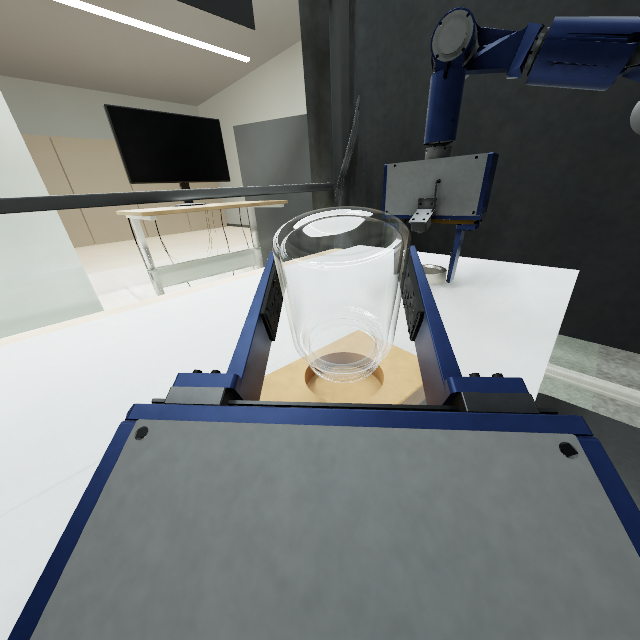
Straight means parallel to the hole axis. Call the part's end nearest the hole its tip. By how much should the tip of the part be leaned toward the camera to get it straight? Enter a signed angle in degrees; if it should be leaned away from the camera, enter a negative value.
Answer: 17°
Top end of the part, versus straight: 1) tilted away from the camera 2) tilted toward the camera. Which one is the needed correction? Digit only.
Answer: 1
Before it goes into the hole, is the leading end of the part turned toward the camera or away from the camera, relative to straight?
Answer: away
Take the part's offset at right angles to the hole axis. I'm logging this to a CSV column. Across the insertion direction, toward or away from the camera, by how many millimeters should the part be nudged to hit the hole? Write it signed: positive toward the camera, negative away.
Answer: 3.0
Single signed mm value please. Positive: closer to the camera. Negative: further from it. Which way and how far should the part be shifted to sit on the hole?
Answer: 3.0
